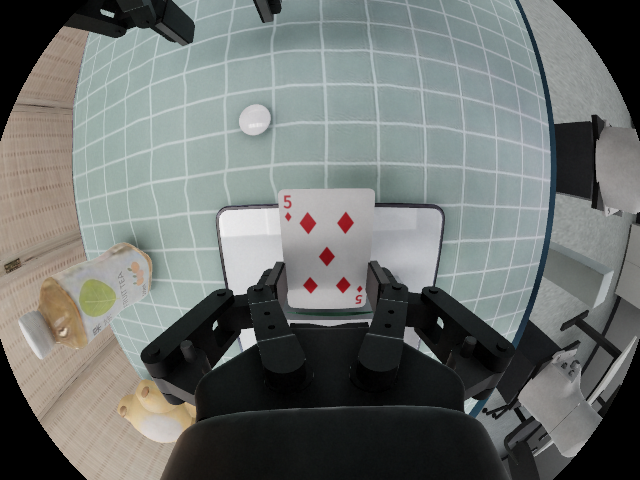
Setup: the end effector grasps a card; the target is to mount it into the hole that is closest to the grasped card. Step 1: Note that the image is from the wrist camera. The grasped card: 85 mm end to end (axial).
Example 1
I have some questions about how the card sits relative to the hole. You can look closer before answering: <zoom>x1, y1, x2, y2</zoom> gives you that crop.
<zoom>230, 180, 430, 380</zoom>
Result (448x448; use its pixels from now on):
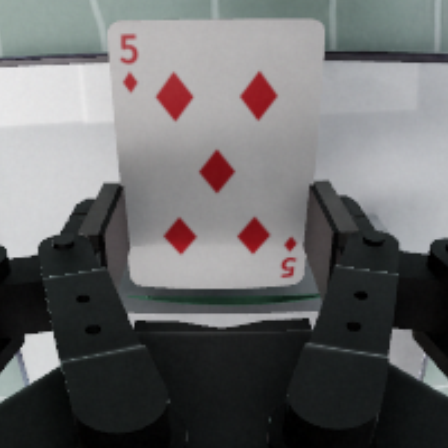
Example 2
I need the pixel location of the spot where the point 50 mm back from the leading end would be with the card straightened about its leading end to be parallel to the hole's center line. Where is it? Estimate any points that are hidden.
(217, 137)
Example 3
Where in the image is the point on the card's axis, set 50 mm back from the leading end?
(217, 146)
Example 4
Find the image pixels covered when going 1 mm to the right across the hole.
3.1
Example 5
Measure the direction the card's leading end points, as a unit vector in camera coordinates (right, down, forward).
[0.01, 0.91, 0.40]
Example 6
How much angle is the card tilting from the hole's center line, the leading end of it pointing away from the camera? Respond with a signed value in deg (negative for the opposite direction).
+8
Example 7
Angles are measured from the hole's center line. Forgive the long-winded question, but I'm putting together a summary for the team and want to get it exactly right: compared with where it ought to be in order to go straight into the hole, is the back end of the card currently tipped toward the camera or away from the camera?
Toward
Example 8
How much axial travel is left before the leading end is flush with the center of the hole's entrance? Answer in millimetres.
4.1 mm
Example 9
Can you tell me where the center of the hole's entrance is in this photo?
(237, 300)
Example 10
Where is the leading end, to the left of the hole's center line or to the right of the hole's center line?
left
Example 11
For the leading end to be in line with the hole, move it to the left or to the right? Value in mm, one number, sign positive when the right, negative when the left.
+6.5
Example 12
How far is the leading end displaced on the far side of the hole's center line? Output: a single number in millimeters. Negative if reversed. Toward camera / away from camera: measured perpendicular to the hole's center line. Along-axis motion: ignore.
+1.9
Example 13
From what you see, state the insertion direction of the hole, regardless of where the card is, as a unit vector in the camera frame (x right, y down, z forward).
[0.01, 0.96, 0.28]
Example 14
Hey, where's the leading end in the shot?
(217, 287)
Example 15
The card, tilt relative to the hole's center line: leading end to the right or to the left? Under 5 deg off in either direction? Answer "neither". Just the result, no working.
neither
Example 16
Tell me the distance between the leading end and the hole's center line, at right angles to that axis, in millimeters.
6.8 mm
